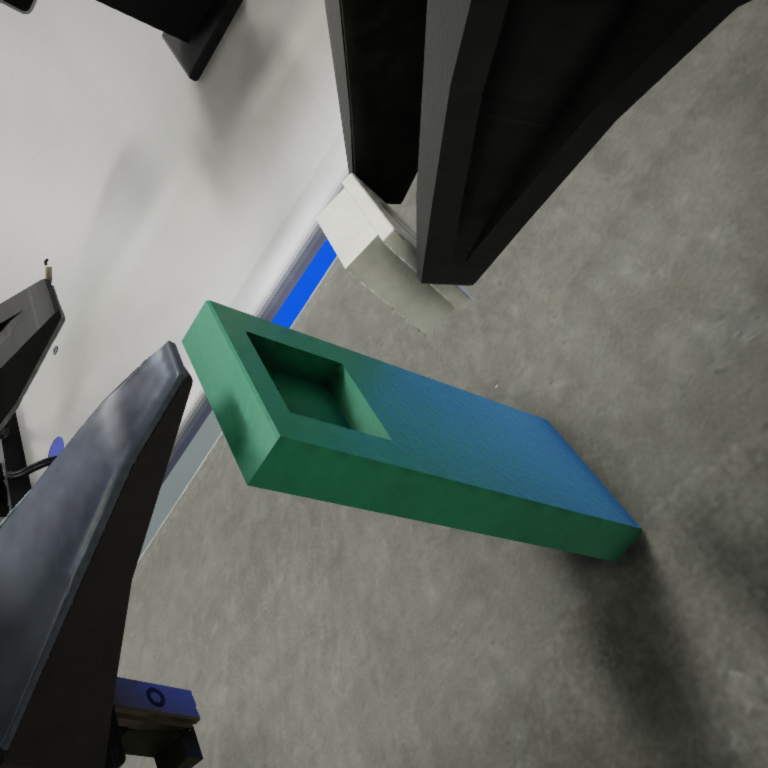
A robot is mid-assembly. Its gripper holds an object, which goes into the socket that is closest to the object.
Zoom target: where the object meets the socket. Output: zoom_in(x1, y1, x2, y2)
zoom_in(90, 180, 490, 580)
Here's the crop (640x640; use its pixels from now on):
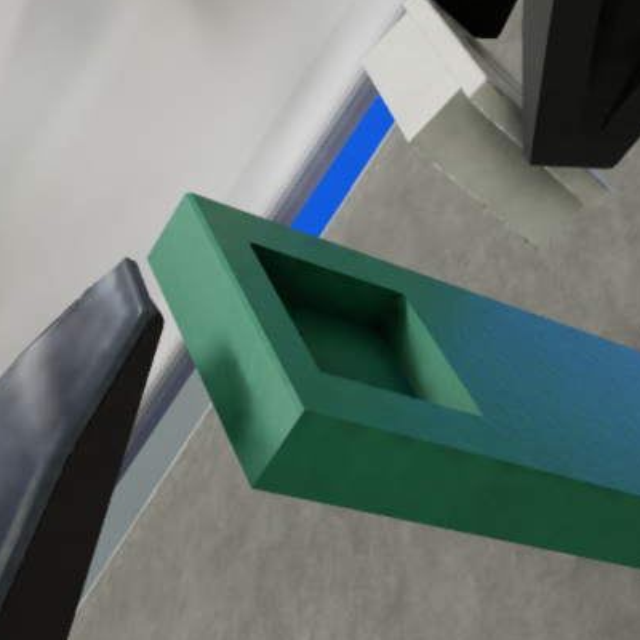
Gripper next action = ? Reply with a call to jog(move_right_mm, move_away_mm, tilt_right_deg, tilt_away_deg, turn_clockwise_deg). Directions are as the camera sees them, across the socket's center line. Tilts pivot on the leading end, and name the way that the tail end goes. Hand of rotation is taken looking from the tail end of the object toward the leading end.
jog(3.5, 0.9, -10, -7, -10)
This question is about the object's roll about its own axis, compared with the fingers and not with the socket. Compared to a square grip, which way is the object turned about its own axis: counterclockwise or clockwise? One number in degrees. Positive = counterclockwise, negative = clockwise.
-7.2
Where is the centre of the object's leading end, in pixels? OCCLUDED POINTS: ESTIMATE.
(447, 154)
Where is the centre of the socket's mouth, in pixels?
(365, 328)
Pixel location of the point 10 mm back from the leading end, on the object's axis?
(507, 92)
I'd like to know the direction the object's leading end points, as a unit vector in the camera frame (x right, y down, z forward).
[-0.69, 0.69, 0.21]
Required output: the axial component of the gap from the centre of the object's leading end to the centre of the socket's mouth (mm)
24.3
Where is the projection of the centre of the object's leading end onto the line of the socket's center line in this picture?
(473, 169)
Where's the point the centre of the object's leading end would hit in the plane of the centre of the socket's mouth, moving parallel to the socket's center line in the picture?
(340, 315)
